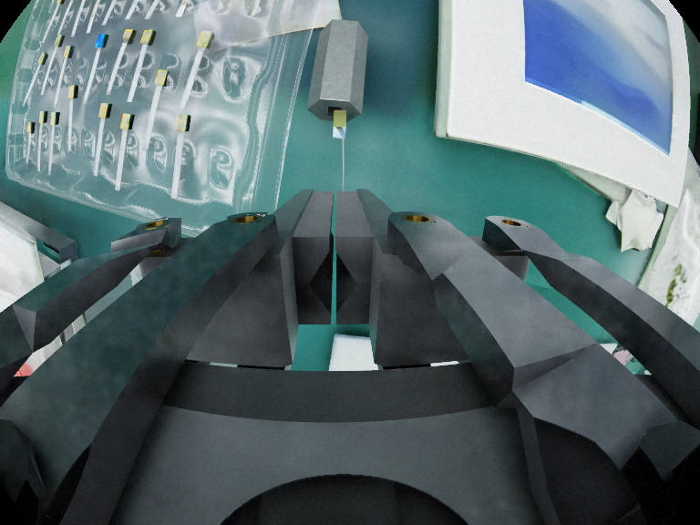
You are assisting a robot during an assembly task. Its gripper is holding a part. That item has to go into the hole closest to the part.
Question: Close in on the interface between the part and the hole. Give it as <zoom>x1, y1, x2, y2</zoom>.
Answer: <zoom>280, 70, 380, 170</zoom>
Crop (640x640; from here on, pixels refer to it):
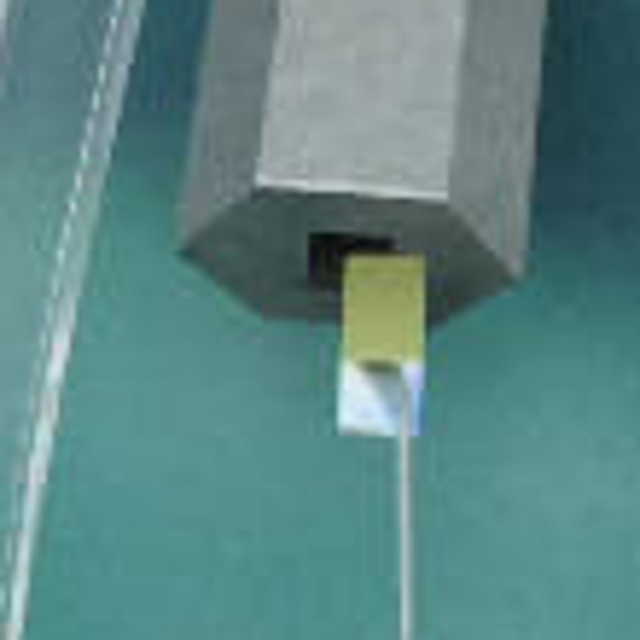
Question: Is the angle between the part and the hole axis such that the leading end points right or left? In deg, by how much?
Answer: Left, 3 degrees
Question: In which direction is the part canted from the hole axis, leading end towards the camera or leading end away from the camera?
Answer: Away
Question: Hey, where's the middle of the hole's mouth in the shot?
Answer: [347, 263]
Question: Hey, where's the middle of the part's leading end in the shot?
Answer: [383, 291]
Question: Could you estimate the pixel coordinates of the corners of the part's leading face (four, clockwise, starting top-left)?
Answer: [346, 248], [424, 250], [418, 332], [344, 330]
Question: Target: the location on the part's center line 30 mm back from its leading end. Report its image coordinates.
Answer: [375, 611]
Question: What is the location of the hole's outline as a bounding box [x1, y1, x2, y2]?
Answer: [303, 230, 393, 295]
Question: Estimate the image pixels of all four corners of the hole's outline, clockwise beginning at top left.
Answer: [303, 230], [393, 237], [388, 295], [303, 288]
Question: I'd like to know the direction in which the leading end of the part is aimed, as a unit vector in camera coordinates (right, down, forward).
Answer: [0.00, -0.96, 0.30]
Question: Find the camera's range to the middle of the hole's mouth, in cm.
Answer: 13.7 cm
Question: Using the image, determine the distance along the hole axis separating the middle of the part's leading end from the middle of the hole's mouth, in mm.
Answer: 1.3 mm
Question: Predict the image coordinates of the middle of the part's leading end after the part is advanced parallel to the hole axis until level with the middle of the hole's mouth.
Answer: [385, 276]
